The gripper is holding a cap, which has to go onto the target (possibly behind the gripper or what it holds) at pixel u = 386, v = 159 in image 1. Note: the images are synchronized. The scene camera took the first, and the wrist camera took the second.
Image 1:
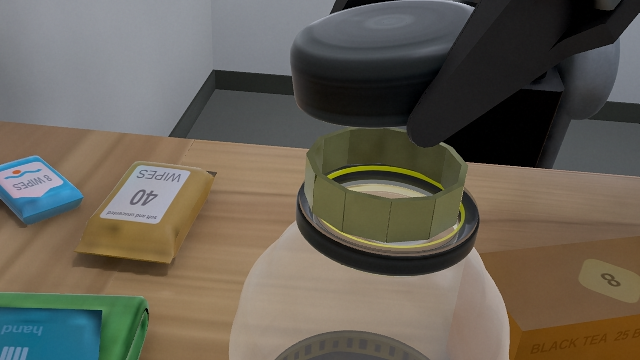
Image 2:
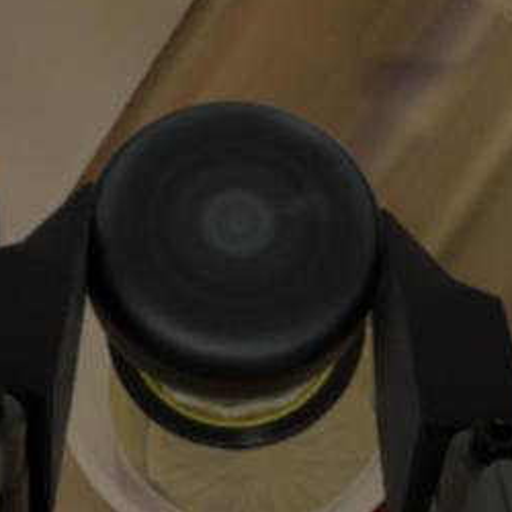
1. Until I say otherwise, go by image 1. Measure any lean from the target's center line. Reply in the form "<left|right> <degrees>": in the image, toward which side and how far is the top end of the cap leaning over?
left 11
